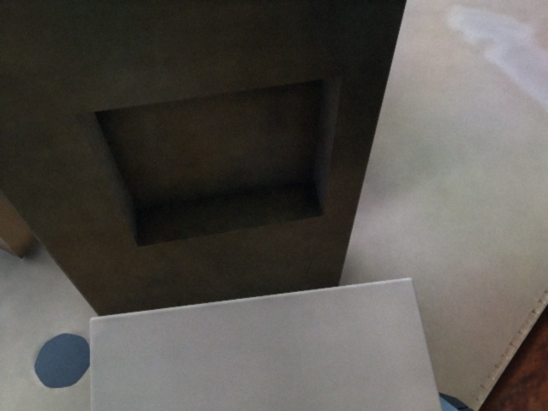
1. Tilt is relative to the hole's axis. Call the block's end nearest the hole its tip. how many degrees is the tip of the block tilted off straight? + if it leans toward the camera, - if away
+12°
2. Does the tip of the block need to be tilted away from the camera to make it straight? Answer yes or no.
yes
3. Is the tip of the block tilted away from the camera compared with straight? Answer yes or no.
no
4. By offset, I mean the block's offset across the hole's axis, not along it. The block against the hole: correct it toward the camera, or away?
toward the camera
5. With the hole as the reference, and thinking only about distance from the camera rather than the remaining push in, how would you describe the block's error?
Further from the camera than the target
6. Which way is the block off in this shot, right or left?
It's off to the right.
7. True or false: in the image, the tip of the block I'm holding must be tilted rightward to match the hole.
False
